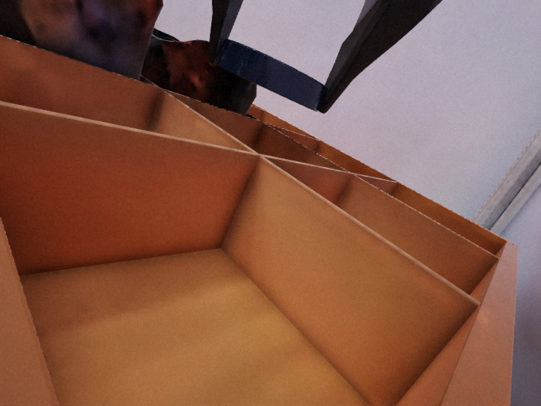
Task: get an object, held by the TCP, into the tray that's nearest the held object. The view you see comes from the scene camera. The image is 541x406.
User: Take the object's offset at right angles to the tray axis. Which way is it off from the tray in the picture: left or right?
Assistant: Left
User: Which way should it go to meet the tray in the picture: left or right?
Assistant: Right
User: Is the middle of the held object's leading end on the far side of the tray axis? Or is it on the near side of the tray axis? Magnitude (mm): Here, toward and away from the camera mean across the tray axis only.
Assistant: Unclear from this view: probably between 12.0 mm to the far side and 30.0 mm to the far side. A closer look or another angle would help.
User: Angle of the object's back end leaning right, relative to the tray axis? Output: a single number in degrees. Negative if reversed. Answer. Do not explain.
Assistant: 0
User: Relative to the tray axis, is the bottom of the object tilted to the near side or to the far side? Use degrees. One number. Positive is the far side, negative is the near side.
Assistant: 0
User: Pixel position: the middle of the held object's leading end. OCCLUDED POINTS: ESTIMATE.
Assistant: [267, 88]
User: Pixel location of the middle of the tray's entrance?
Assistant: [262, 133]
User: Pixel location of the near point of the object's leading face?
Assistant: [266, 88]
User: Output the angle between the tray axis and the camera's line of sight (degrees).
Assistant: 82°
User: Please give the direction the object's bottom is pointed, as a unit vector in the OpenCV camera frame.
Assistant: [-0.40, 0.86, 0.33]
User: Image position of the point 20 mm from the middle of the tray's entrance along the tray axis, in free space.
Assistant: [276, 99]
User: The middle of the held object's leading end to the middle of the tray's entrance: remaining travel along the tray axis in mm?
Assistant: 22.7 mm
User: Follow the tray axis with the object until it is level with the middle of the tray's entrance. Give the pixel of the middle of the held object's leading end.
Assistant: [252, 125]
